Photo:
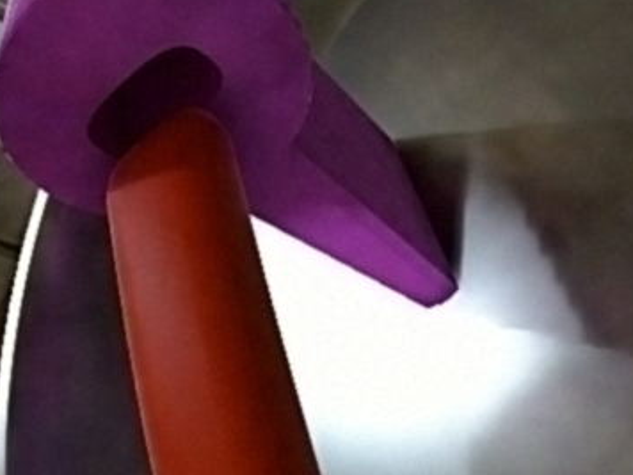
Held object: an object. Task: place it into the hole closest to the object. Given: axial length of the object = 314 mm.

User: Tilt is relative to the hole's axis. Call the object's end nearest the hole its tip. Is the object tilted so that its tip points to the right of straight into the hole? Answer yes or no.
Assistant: no

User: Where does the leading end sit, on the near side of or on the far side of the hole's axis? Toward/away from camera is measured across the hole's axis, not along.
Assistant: Far side

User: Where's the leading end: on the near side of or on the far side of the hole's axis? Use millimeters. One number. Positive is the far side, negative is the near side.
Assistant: 4.6

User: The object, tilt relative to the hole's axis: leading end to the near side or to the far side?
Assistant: Near side

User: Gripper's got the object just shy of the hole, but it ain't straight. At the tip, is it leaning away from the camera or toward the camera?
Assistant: Toward
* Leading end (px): (161, 138)
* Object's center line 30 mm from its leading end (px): (203, 350)
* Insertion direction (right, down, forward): [-0.26, -0.78, 0.57]
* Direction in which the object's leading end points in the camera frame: [-0.30, -0.79, 0.54]

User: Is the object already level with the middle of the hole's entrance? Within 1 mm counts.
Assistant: Yes
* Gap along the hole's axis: 0.6 mm
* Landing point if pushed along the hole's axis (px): (161, 135)
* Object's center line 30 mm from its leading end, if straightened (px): (191, 347)
